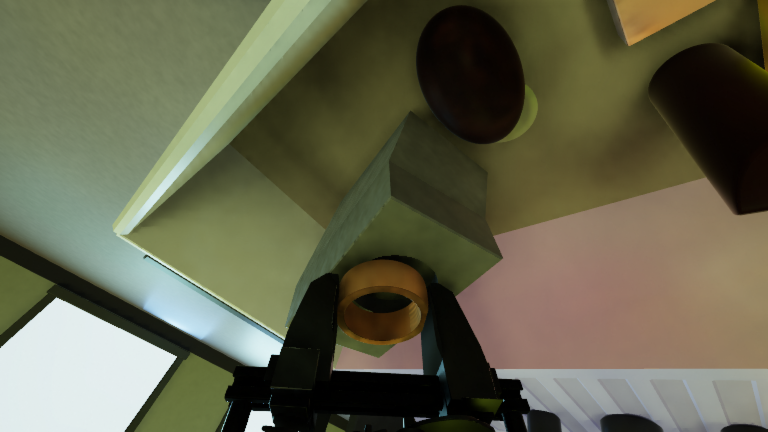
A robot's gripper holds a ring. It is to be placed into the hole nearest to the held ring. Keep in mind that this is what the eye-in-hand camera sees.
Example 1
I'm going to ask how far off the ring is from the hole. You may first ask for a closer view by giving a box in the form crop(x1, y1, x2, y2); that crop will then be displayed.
crop(260, 160, 470, 370)
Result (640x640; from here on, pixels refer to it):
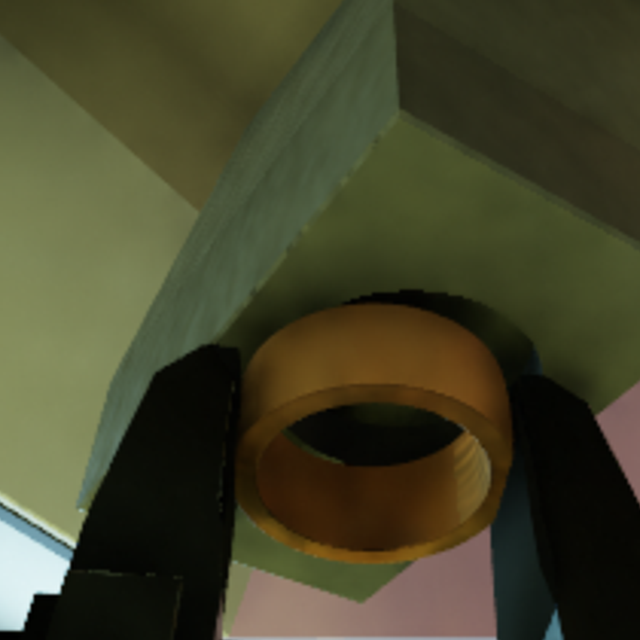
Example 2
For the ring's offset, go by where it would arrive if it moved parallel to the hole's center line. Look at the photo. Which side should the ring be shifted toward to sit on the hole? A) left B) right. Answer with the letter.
B
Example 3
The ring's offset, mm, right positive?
-5 mm
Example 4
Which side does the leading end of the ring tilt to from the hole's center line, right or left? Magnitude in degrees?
0°
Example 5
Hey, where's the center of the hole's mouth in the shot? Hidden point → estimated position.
(406, 388)
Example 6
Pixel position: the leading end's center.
(373, 398)
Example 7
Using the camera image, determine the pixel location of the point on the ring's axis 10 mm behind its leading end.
(373, 453)
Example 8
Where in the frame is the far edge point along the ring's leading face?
(376, 481)
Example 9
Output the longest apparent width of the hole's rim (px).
273 px
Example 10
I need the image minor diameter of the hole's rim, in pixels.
179 px
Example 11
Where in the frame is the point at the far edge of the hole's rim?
(407, 470)
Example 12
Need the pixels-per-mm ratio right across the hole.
6.5
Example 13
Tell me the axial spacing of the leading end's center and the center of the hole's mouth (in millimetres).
2 mm
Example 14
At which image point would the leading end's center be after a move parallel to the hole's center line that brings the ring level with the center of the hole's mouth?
(372, 388)
